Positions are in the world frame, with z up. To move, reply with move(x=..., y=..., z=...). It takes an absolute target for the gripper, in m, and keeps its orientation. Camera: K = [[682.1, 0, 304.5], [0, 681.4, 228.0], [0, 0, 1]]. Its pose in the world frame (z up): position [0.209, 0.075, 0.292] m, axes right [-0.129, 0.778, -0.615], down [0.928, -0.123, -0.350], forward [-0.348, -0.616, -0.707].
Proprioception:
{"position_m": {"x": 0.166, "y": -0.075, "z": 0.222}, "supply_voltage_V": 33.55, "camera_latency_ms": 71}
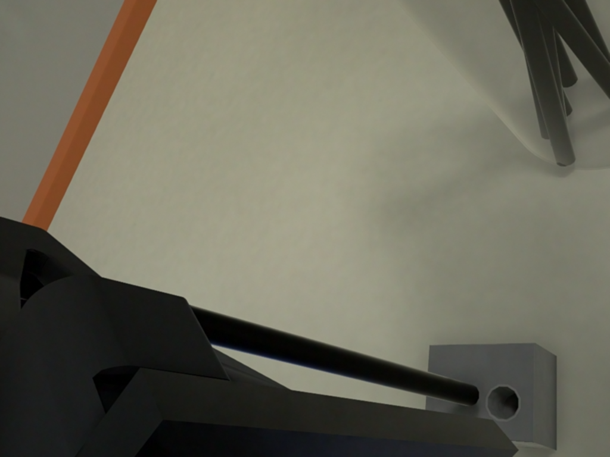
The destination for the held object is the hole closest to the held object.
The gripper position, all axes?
{"x": 0.166, "y": -0.075, "z": 0.222}
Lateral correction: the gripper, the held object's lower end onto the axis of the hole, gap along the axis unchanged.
move(x=0.167, y=-0.066, z=0.222)
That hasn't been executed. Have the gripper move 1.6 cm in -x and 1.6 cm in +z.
move(x=0.150, y=-0.075, z=0.238)
